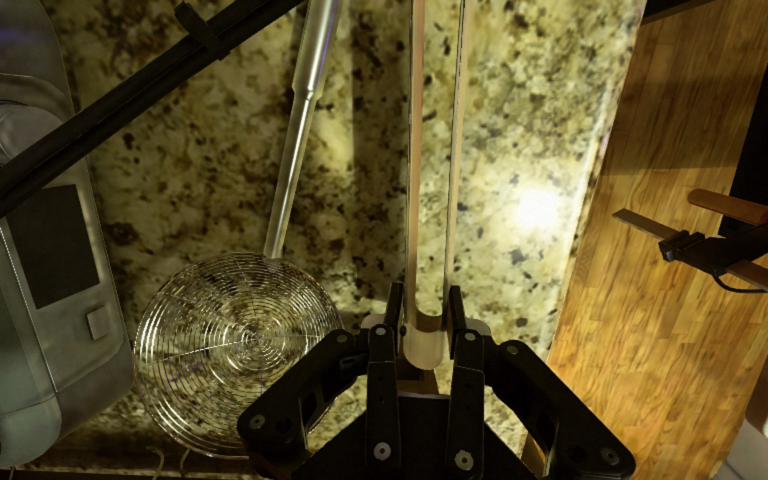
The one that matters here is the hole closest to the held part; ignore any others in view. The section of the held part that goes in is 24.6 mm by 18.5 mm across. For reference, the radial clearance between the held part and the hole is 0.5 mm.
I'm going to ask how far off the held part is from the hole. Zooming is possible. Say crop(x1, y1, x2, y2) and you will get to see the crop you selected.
crop(340, 240, 560, 460)
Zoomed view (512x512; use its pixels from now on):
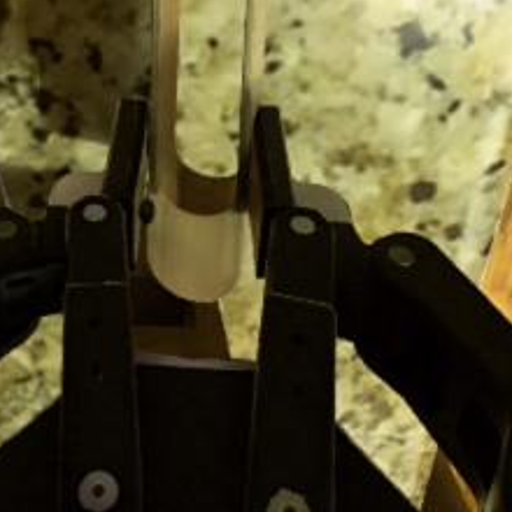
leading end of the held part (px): (198, 278)
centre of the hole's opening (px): (148, 300)
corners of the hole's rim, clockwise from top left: (101, 275), (188, 278), (197, 327), (103, 324)
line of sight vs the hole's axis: 49°
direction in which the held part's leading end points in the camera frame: [0.00, 0.94, 0.34]
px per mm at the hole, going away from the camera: 2.5
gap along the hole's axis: 13.3 mm
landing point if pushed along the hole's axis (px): (193, 318)
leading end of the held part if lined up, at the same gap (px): (151, 262)
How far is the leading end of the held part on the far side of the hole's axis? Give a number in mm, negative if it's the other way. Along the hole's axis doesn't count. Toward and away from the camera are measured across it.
-3.9
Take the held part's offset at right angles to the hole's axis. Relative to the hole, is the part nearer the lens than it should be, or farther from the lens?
Nearer
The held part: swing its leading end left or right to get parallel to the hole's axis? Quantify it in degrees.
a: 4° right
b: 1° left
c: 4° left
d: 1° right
c
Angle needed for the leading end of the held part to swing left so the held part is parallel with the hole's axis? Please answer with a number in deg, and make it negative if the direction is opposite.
4
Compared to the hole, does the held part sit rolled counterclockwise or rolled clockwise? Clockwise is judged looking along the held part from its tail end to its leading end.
clockwise
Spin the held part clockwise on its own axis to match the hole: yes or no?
no
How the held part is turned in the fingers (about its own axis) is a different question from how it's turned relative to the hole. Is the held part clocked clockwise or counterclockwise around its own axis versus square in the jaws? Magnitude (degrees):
12° clockwise
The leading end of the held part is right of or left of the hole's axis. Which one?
right
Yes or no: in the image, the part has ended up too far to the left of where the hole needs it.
No
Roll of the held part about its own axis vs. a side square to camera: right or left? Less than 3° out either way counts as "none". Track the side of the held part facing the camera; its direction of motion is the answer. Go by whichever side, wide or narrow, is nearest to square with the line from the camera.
left
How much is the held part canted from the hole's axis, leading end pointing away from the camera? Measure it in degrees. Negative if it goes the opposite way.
0
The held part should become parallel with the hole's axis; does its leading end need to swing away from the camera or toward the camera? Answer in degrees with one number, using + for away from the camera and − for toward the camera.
0
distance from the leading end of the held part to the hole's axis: 13.7 mm
